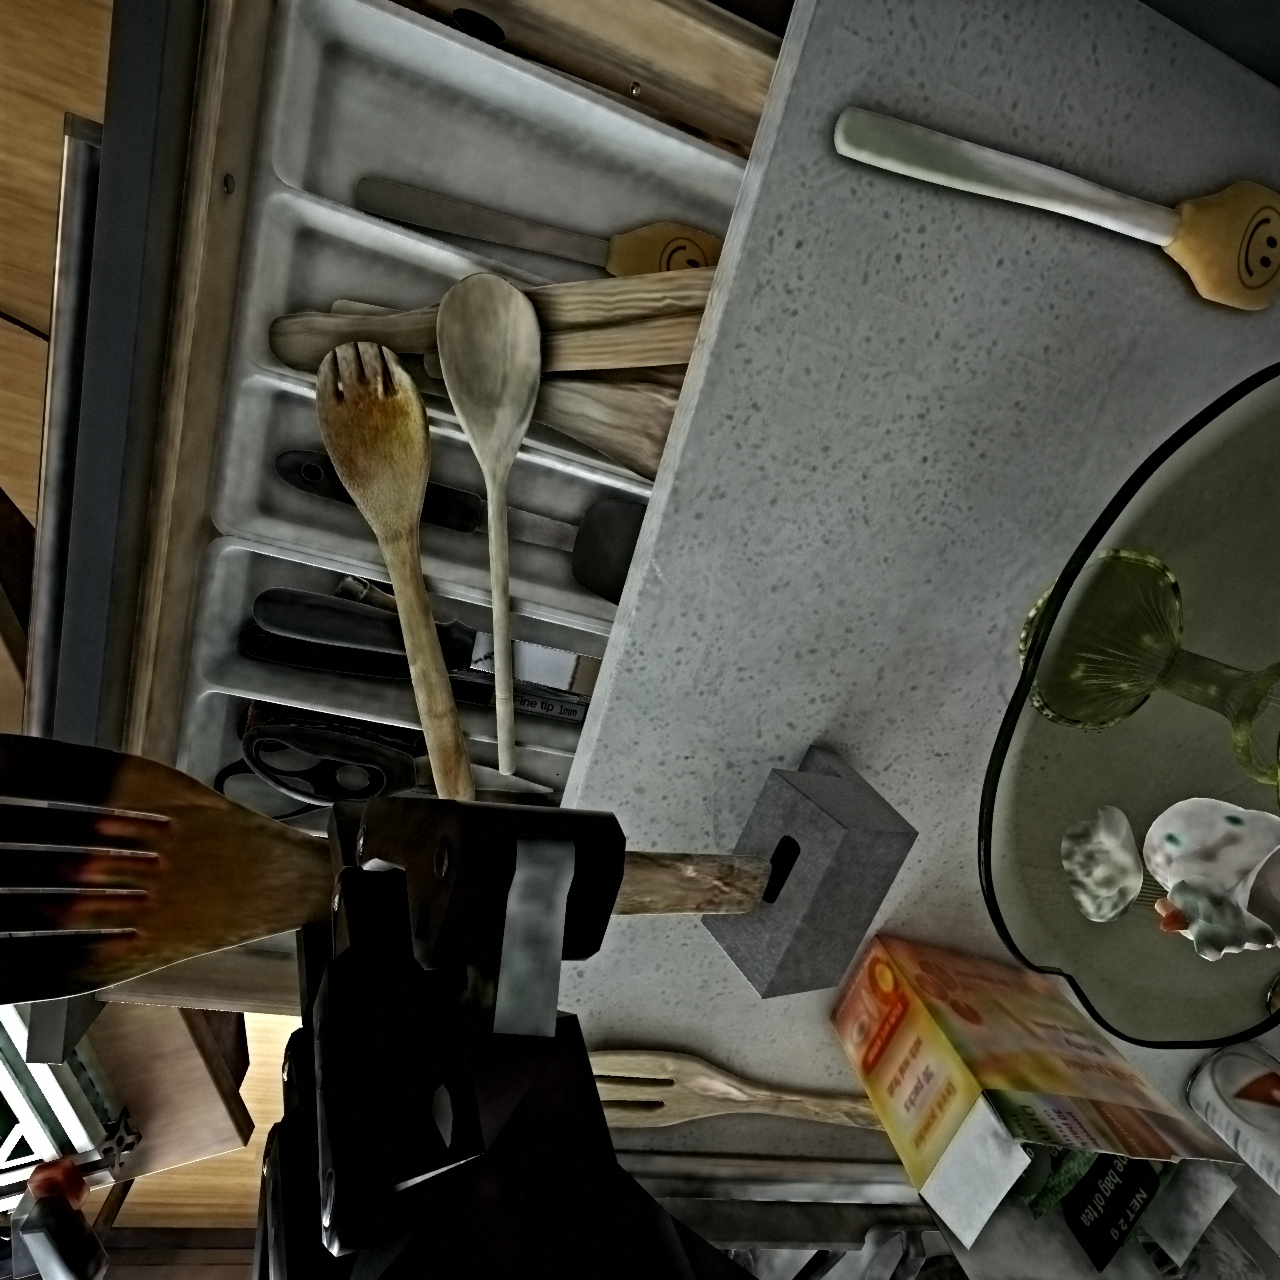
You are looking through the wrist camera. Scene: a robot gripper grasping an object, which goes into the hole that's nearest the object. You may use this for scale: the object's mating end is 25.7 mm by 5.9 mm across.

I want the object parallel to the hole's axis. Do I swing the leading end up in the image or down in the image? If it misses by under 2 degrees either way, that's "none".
none
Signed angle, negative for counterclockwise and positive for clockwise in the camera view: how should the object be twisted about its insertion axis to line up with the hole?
7°
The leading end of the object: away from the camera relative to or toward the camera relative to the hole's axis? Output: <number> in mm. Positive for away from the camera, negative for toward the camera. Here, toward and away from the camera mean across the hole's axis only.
6.4
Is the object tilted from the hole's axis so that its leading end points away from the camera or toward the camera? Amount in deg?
0 degrees
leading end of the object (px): (764, 884)
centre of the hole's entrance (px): (778, 869)
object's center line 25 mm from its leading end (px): (723, 884)
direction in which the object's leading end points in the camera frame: [0.78, 0.22, 0.58]
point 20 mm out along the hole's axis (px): (746, 869)
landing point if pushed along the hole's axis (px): (768, 884)
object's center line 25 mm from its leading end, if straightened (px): (723, 885)
